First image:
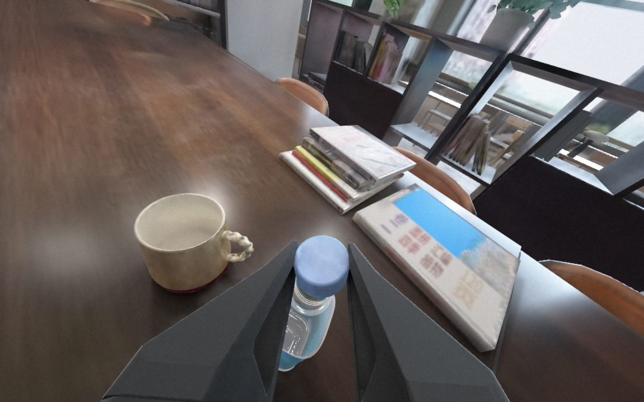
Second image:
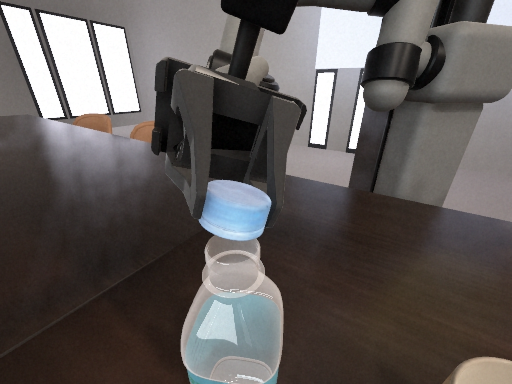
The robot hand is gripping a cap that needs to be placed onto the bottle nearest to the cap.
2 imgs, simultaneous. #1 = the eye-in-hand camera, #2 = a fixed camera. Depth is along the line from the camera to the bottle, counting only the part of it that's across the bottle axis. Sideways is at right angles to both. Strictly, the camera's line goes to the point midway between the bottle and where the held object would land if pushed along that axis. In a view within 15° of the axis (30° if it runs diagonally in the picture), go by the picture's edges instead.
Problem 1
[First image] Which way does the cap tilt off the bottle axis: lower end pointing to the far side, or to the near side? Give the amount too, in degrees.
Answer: far side, 9°
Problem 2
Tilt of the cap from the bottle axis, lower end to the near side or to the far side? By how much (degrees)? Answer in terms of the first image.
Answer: far side, 9°
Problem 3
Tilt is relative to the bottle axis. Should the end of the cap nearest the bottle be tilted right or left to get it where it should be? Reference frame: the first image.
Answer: left
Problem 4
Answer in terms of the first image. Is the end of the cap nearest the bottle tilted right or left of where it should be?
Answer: right
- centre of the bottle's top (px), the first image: (315, 279)
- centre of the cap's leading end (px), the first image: (321, 270)
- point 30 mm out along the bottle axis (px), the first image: (330, 255)
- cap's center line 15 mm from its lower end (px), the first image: (321, 258)
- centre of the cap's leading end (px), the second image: (231, 222)
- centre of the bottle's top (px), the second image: (232, 245)
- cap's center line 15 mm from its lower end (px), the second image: (238, 192)
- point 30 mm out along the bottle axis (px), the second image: (230, 189)
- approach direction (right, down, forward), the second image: [-0.01, 0.90, 0.43]
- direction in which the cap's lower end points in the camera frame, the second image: [-0.26, 0.91, 0.31]
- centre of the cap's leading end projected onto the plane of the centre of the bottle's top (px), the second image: (232, 245)
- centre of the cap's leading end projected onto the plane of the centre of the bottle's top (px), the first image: (316, 280)
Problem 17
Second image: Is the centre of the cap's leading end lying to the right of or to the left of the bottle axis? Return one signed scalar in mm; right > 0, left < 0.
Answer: -0.2
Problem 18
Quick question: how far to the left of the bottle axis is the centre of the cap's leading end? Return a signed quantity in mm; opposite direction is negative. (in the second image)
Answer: 0.2
